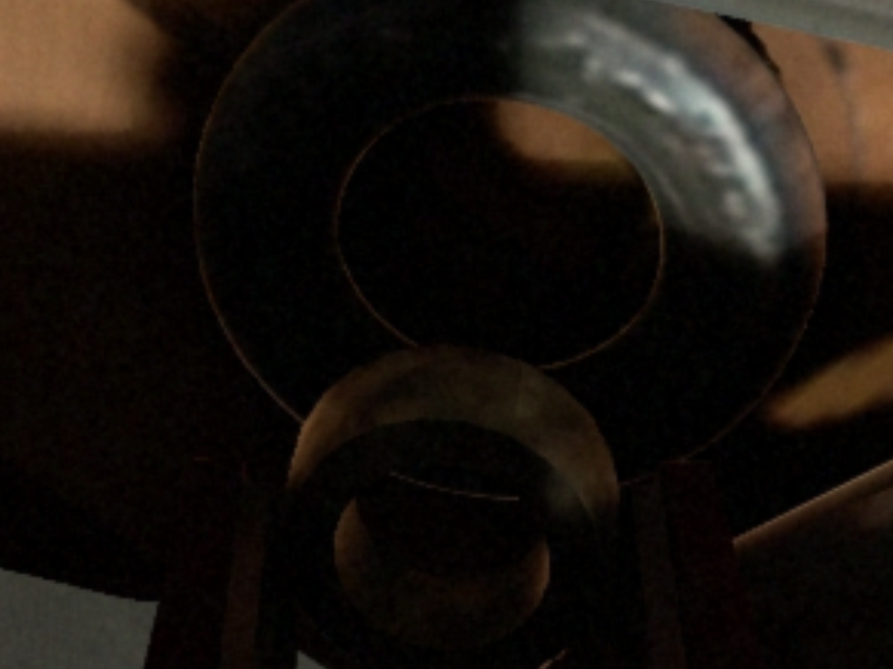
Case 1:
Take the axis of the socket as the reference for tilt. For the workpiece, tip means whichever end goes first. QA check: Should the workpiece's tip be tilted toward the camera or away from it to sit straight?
The tip should be tilted 10° toward the camera.
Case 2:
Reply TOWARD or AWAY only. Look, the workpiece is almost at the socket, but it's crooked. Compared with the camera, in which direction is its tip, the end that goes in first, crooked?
AWAY
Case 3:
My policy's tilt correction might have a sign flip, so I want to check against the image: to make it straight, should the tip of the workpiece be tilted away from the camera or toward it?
The tip should be tilted toward the camera.
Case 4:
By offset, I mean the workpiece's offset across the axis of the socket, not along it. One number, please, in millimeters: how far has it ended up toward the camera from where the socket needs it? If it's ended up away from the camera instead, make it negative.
-6 mm
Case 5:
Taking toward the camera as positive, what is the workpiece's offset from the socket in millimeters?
-6 mm
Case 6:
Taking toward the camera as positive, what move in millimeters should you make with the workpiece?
6 mm
